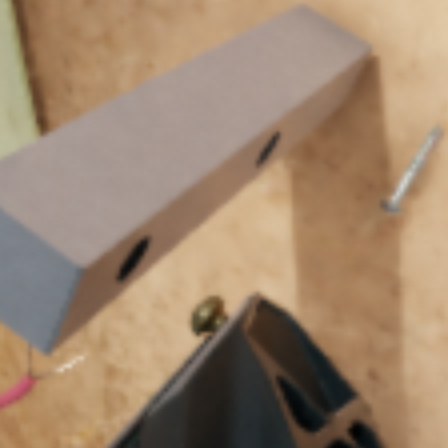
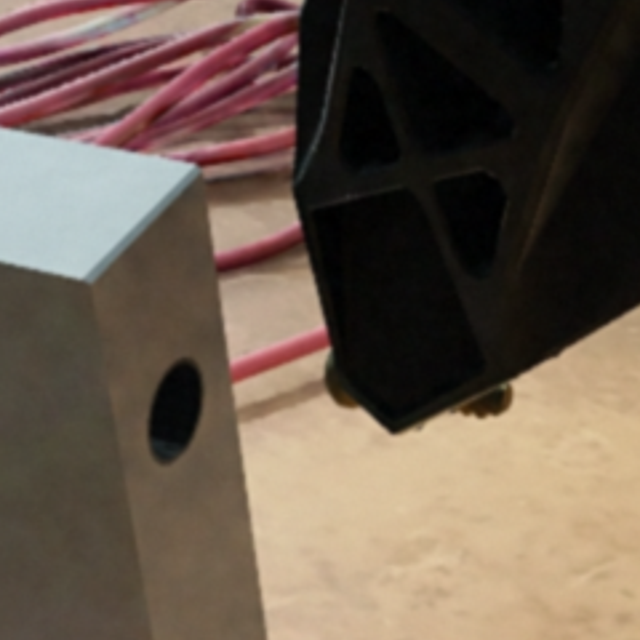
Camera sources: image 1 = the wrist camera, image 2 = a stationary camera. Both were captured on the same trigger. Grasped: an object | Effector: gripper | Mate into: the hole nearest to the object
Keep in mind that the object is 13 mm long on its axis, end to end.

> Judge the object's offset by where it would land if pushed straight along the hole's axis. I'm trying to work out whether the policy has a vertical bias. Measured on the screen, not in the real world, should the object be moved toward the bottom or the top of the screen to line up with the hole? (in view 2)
Bottom

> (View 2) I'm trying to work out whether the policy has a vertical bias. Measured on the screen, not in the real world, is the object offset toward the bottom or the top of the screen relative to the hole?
Top

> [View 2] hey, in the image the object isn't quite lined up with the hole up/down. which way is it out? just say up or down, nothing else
up

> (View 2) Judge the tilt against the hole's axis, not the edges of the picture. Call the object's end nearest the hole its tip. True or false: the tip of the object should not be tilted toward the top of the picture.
False

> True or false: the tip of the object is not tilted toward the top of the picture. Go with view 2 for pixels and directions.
True
